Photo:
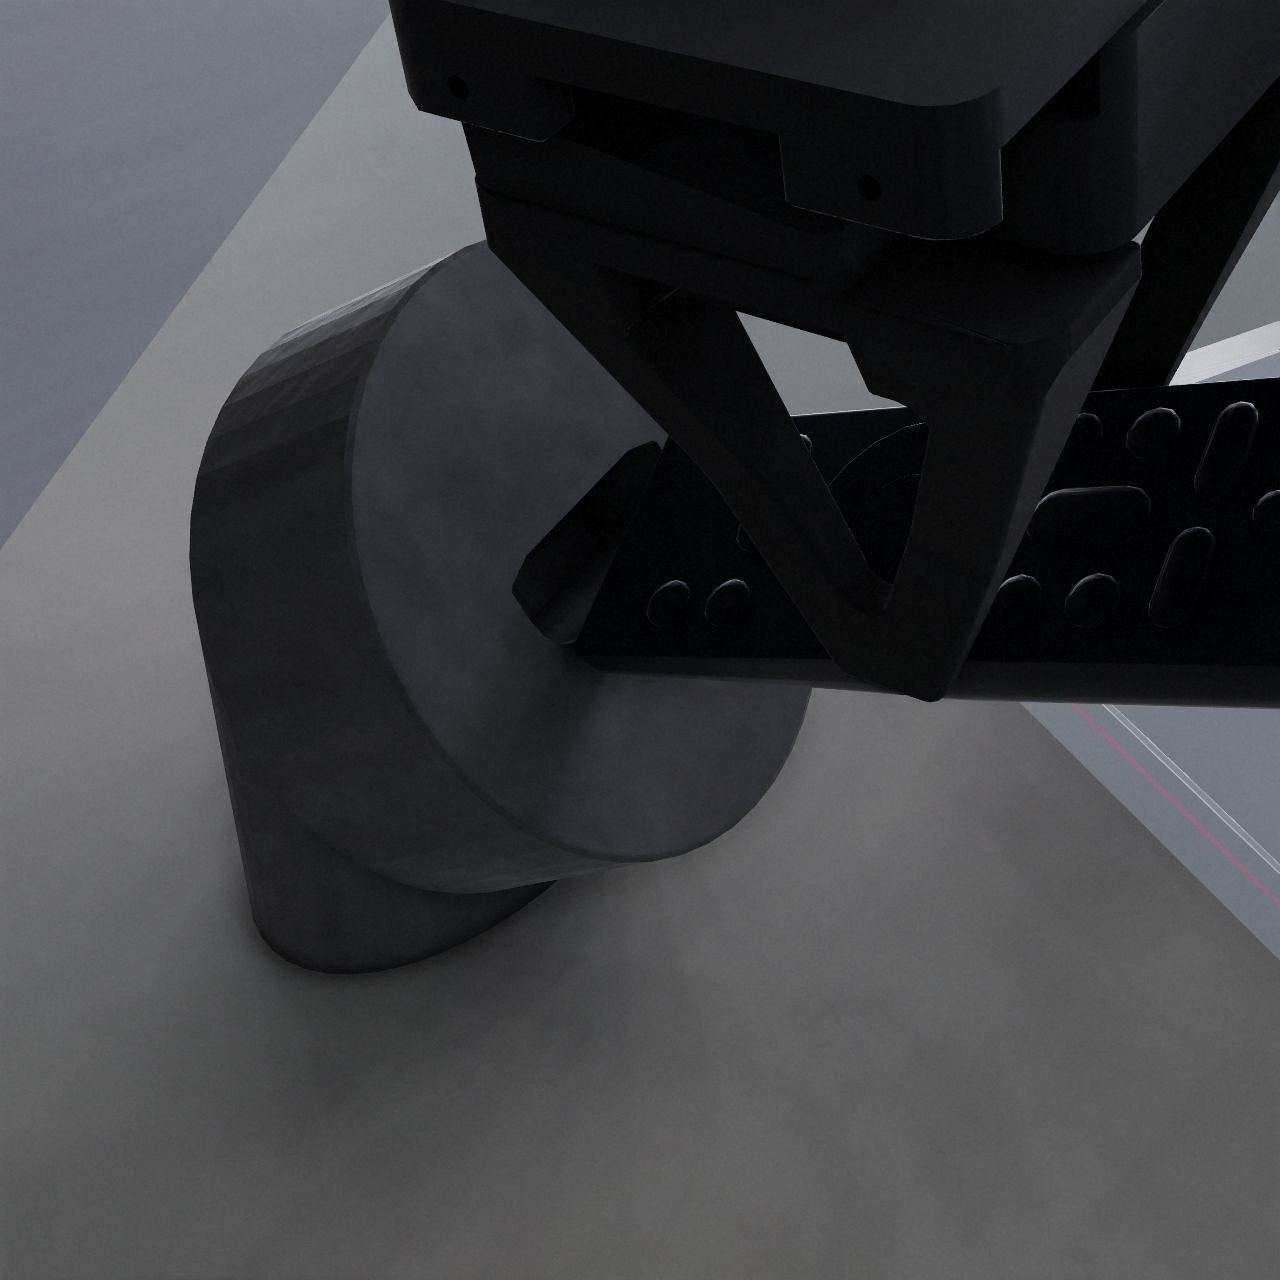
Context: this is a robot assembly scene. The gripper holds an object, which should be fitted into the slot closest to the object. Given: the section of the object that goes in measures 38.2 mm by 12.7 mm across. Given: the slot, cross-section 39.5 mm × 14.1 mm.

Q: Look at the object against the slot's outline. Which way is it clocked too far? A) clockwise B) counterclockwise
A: B
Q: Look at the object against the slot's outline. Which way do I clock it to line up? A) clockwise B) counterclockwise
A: A
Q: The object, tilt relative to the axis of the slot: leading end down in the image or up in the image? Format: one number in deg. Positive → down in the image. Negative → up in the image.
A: -11
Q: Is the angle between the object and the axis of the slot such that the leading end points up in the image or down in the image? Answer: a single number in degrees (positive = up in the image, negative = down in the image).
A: 11
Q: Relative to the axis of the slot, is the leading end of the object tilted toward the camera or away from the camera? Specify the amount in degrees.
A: 3 deg away
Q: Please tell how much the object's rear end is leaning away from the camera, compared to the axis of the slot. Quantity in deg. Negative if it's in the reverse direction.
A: -3
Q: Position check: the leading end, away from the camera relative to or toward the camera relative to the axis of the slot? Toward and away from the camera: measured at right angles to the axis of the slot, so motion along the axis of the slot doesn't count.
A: Away
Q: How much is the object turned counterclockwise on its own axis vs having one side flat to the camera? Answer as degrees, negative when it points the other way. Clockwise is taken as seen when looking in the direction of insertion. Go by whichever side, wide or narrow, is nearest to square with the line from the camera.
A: -33
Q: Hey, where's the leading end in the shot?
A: (640, 552)
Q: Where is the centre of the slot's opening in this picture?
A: (604, 542)
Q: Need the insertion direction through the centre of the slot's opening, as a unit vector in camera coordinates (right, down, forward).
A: [-0.69, 0.19, 0.70]
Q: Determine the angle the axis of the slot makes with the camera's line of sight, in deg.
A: 45
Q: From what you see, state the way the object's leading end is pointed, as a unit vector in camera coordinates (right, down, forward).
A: [-0.70, -0.01, 0.71]
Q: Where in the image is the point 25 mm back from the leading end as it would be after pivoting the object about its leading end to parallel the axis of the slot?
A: (768, 512)
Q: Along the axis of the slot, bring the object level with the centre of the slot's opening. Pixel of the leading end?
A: (616, 559)
